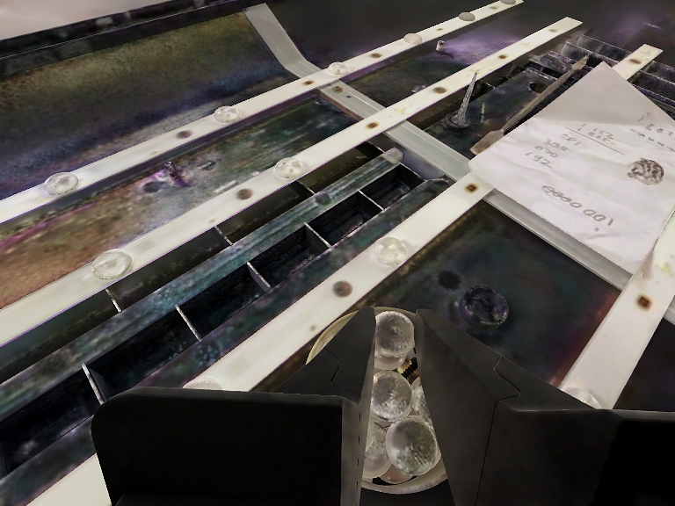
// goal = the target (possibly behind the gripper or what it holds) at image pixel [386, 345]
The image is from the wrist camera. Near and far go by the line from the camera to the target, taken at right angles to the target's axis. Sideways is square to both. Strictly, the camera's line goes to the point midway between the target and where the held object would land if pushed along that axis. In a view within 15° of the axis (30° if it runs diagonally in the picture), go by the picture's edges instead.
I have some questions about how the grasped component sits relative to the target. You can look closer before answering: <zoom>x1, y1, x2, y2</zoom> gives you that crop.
<zoom>340, 300, 440, 400</zoom>
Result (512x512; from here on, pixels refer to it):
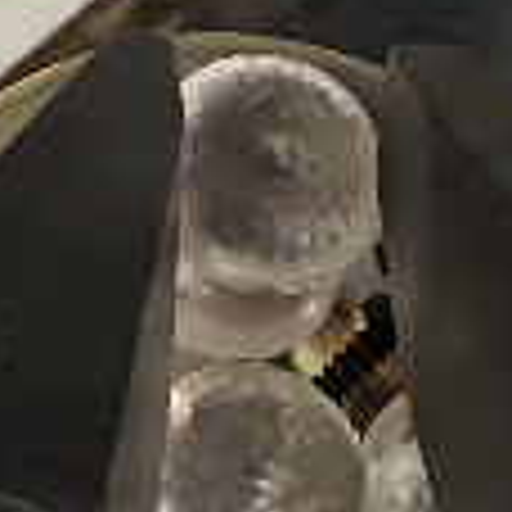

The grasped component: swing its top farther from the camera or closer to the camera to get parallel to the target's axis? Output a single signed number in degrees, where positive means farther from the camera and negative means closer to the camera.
+6

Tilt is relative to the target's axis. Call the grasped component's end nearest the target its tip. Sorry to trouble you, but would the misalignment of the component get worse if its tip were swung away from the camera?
Yes

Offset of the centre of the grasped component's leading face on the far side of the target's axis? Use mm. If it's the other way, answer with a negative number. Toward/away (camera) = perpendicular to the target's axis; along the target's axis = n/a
+0.1

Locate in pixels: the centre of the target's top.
(238, 232)

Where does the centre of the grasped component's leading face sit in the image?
(264, 175)

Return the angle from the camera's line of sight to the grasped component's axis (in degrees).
19

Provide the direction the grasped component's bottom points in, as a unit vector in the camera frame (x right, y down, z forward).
[0.01, 0.50, 0.86]

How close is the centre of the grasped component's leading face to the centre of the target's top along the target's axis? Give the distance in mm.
10.3 mm

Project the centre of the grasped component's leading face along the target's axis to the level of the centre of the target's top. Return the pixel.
(239, 231)

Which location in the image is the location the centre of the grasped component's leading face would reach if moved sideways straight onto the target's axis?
(263, 175)
